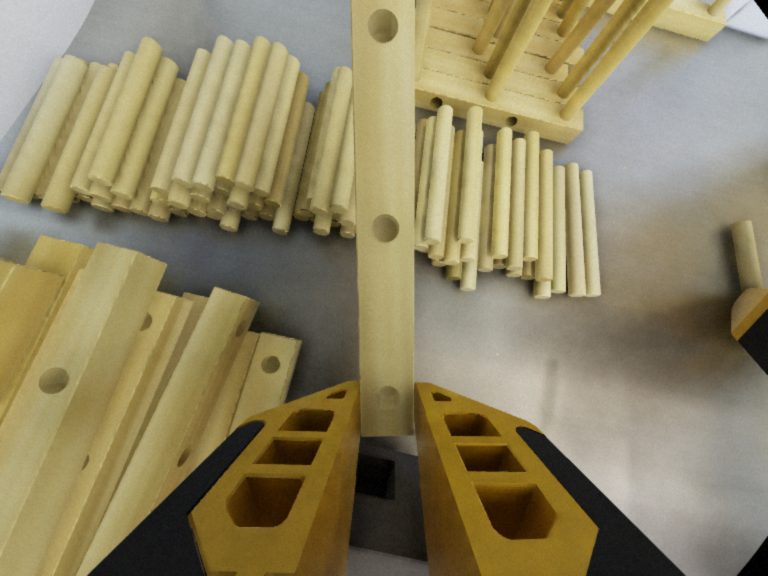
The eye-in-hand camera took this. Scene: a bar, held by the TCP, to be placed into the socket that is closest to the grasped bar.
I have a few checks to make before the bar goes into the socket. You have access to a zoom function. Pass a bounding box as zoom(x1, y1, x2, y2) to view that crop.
zoom(270, 200, 600, 530)
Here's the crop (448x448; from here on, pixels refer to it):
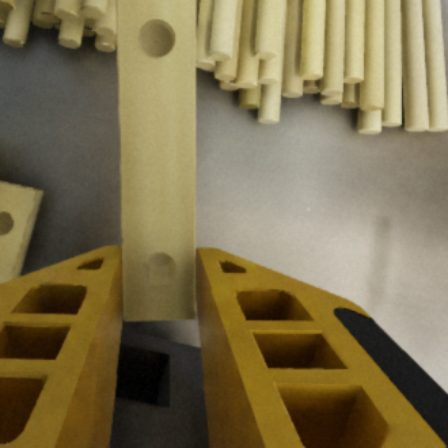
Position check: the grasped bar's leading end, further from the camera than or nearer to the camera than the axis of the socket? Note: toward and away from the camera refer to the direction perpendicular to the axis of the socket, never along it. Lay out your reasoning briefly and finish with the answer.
Leading end at [158, 303], socket at [136, 372]
Gap along the axis ≈ 21.7 mm
Pushed straight in, it lands at [139, 363]
Its miss has a component of 9.1 px further from the camera
Scale that way ≈ 3.39 px/mm
Offset = 9.1 / 3.39 = 2.7 mm
=> further
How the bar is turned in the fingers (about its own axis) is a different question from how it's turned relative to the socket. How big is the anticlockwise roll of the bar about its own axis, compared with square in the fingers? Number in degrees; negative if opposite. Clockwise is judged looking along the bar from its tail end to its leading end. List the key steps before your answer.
Across its leading end, its midline runs from [125, 304] to [191, 303]
Square in the fingers, that would run from [125, 303] to [192, 303]
So it's rolled about 2° anticlockwise
=> 2
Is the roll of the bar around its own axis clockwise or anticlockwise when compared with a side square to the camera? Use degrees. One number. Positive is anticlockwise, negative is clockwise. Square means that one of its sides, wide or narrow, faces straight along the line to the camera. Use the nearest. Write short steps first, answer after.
Across its leading end, its midline runs from [125, 304] to [191, 303]
Square to the camera, that would run from [125, 304] to [192, 303]
So it's rolled about 2° anticlockwise
=> 2
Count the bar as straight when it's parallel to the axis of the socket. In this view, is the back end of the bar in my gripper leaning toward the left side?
Yes
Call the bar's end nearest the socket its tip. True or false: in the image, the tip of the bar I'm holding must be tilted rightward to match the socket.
False
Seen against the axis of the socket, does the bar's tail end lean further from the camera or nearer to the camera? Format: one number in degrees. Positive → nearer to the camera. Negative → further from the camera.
-8
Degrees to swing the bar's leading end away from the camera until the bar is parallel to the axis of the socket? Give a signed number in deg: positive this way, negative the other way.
8
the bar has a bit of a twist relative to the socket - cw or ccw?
ccw
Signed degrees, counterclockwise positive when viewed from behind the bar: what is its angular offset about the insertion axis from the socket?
+2
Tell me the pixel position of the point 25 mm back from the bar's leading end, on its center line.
[157, 210]
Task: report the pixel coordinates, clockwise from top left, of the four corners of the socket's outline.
[107, 340], [169, 354], [169, 408], [98, 392]
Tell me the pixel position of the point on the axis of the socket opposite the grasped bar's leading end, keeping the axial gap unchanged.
[156, 311]
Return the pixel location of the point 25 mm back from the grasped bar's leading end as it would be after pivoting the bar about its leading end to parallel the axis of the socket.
[184, 223]
